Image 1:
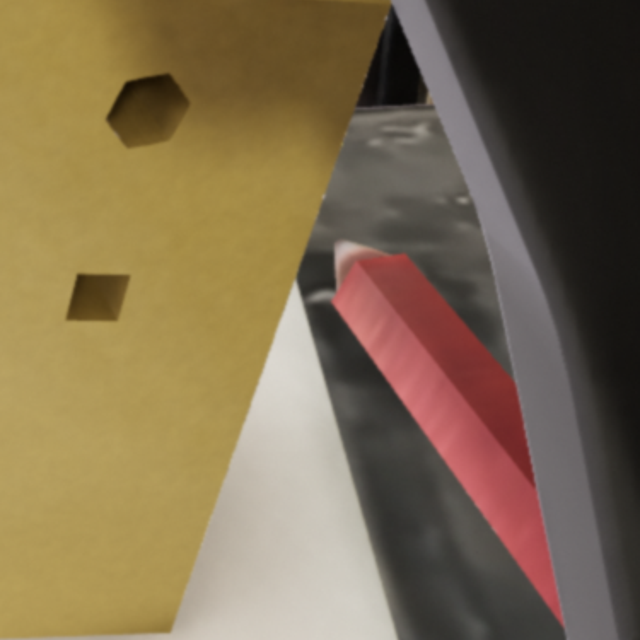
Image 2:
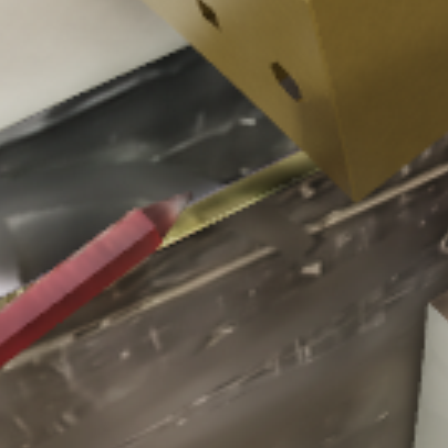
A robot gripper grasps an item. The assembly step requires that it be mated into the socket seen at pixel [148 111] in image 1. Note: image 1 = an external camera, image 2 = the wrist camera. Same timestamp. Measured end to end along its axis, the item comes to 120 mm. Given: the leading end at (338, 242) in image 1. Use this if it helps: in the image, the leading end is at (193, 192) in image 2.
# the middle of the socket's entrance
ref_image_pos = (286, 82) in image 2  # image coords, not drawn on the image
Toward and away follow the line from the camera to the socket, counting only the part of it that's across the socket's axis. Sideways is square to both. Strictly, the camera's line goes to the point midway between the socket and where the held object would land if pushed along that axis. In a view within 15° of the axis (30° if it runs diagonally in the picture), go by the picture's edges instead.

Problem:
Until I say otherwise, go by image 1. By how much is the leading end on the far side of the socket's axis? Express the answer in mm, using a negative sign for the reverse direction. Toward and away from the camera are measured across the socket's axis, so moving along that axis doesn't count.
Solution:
+8.7
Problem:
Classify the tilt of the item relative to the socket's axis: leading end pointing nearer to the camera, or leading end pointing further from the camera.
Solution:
Further
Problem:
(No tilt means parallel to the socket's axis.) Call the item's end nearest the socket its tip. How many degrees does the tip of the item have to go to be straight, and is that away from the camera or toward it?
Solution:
9°, toward the camera
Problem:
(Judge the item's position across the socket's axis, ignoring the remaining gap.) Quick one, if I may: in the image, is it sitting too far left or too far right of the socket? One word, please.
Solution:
right
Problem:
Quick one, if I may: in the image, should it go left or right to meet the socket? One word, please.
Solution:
left
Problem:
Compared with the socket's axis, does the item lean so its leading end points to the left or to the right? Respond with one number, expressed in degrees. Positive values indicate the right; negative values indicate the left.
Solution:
+1
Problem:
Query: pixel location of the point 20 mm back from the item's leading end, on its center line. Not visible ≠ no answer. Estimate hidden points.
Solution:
(425, 353)
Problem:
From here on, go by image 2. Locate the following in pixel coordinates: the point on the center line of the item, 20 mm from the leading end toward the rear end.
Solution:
(102, 260)
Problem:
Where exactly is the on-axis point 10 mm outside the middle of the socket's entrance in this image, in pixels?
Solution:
(240, 116)
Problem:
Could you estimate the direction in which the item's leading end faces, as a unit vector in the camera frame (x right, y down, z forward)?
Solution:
[0.80, -0.60, 0.03]
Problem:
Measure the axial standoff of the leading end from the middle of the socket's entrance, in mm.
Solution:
22.8
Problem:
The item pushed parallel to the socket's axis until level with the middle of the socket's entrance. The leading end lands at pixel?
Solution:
(294, 117)
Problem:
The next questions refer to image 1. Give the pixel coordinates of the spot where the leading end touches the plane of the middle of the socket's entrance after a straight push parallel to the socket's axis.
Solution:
(244, 125)
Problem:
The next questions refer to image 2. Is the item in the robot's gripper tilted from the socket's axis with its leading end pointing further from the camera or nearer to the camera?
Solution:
Further
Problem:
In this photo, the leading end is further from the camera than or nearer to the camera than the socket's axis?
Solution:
Further
